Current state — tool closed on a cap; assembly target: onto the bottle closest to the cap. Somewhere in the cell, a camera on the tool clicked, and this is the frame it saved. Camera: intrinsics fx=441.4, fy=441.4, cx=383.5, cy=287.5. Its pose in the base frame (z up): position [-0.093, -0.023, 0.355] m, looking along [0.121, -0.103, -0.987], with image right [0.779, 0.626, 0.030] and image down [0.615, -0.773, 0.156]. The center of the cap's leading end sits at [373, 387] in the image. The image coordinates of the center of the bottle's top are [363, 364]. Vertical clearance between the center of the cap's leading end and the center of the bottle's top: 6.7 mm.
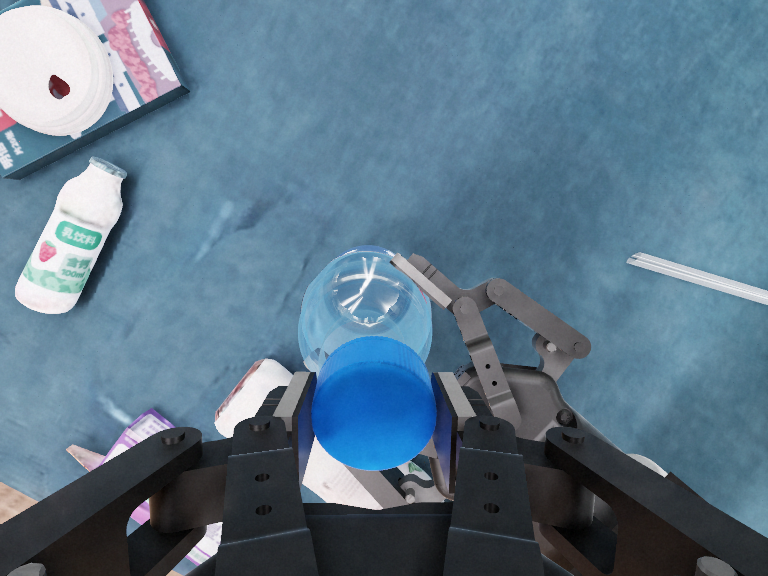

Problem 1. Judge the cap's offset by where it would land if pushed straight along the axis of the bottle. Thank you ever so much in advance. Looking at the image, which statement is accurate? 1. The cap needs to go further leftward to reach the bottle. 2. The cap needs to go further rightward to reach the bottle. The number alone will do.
1

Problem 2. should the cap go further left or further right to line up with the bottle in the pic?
further left

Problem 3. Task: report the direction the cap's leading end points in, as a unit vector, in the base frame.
[-0.08, 0.11, -0.99]

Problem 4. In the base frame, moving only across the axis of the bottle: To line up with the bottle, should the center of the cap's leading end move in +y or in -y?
+y

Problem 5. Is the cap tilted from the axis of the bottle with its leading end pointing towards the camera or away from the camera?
Towards

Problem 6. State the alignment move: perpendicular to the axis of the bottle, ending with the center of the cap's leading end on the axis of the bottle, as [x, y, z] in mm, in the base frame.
[-7.0, 2.7, 0.0]

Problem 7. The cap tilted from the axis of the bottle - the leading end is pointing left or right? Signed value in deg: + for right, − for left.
0.2

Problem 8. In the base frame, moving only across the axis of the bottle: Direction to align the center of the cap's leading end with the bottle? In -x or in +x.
-x

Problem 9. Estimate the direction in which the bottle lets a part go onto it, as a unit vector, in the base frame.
[0.00, 0.00, -1.00]

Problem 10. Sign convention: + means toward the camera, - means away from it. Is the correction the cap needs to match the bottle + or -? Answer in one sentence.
The correction is +.

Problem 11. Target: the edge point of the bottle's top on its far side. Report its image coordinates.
[363, 407]

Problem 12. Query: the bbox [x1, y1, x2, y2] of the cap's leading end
[317, 335, 430, 436]

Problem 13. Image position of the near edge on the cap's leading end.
[374, 335]

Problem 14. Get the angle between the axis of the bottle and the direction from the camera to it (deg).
18.8 degrees

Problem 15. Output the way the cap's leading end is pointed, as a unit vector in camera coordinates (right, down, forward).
[-0.02, -0.29, 0.96]

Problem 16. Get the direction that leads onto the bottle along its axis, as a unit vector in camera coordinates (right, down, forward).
[-0.03, -0.16, 0.99]

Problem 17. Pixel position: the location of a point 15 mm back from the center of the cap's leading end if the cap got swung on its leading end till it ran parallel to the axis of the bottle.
[374, 405]

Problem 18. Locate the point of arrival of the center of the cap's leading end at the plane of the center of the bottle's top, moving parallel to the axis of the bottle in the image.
[373, 380]

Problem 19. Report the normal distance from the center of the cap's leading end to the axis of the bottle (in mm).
7.5 mm
